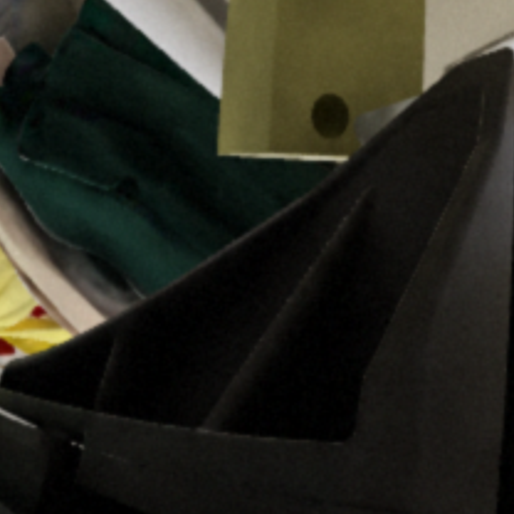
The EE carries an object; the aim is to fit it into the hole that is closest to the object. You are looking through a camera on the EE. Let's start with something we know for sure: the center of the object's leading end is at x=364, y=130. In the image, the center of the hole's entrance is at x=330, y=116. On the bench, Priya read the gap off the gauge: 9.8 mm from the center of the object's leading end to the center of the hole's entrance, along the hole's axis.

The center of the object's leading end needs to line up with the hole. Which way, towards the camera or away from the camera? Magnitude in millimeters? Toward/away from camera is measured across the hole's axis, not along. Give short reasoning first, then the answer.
Leading end at x=364, y=130, hole at x=330, y=116
Gap along the axis ≈ 9.8 mm
Pushed straight in, it lands at x=338, y=132
Its miss has a component of 5.8 px away from the camera
Scale that way ≈ 3.62 px/mm
Offset = 5.8 / 3.62 = 1.6 mm
Final answer: 1.6 mm towards
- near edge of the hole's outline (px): x=311, y=117
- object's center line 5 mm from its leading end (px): x=383, y=125
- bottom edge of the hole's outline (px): x=332, y=139
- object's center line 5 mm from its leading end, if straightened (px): x=379, y=129
